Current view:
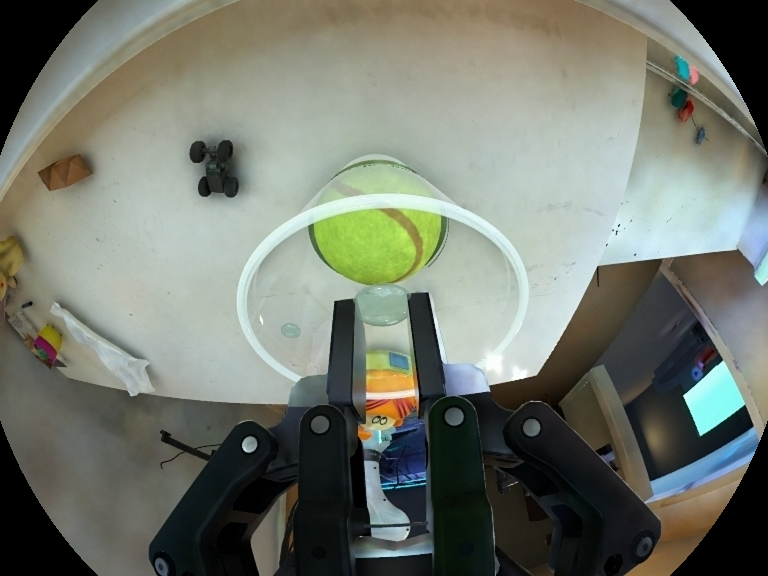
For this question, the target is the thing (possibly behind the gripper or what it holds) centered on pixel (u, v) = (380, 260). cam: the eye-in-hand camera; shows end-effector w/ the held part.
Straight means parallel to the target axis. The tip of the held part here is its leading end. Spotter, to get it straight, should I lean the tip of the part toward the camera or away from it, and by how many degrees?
Away from the camera, 8°
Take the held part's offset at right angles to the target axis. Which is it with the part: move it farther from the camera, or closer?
Move it farther from the camera, 3.7 mm.
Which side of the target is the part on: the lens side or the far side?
the lens side
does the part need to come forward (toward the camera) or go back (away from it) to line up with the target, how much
back, 3.7 mm
